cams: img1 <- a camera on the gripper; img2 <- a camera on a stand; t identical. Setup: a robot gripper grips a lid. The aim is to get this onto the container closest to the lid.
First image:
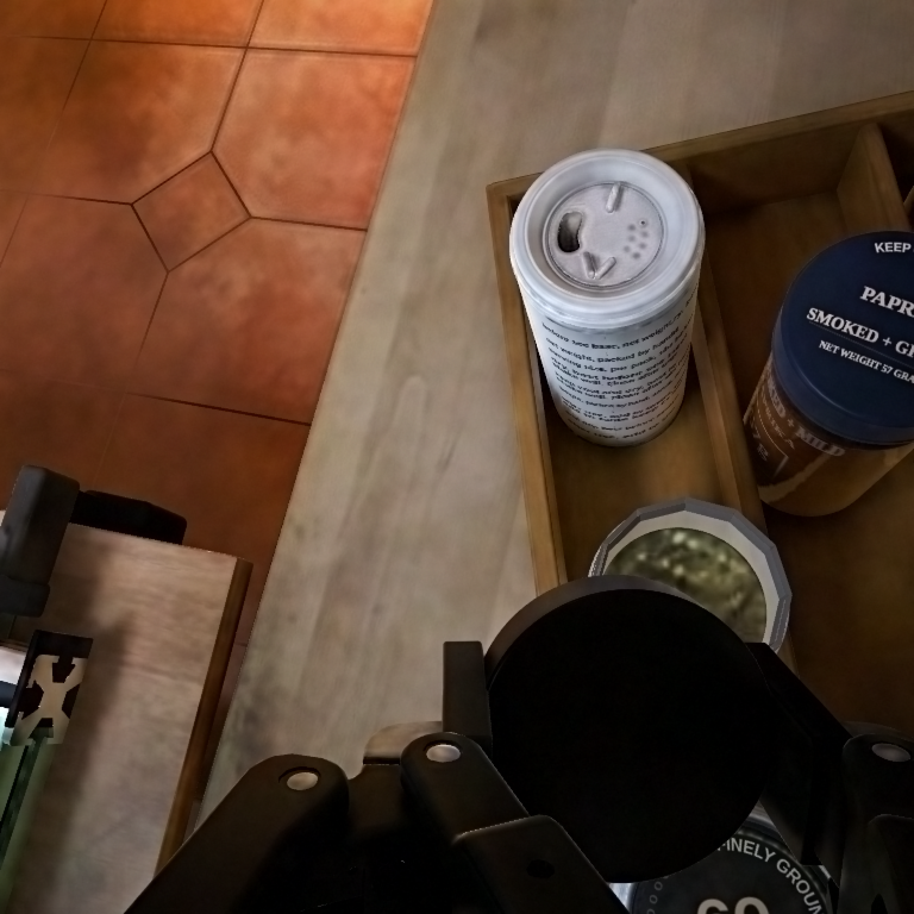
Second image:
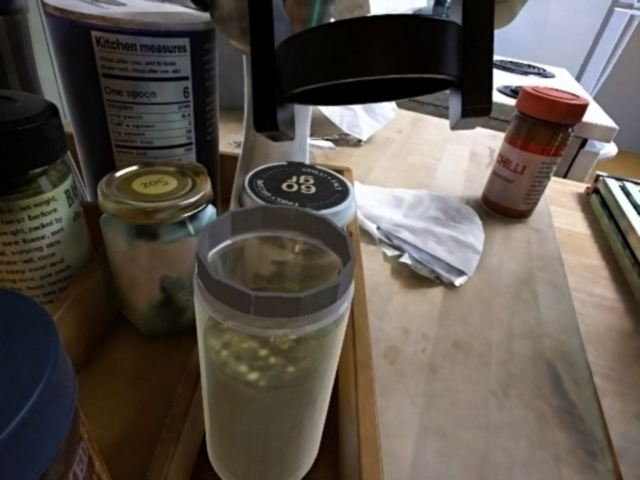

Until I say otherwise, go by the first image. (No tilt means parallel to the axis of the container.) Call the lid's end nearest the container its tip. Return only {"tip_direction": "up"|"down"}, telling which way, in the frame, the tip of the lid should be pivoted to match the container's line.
{"tip_direction": "down"}

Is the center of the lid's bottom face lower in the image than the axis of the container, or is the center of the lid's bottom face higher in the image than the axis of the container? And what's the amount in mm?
26 mm lower

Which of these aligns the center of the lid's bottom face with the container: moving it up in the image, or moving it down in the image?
Up

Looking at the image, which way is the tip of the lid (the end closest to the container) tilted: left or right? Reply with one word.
left

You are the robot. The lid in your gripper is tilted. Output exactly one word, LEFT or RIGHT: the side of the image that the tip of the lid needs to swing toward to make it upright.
RIGHT

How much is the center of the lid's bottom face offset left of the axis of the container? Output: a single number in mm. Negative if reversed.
18
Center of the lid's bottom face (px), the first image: (610, 711)
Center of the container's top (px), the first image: (687, 592)
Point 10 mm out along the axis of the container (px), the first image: (690, 586)
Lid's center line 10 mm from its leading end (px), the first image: (623, 733)
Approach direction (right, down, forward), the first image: [0.21, 0.28, 0.94]
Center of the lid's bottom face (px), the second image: (368, 94)
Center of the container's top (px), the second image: (278, 243)
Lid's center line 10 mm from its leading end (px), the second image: (367, 55)
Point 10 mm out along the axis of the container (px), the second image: (281, 213)
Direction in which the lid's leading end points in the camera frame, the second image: [0.07, 0.97, 0.22]
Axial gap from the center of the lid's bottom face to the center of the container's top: 38 mm
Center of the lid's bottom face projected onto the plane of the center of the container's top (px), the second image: (346, 210)
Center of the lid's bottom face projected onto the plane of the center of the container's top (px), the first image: (616, 710)
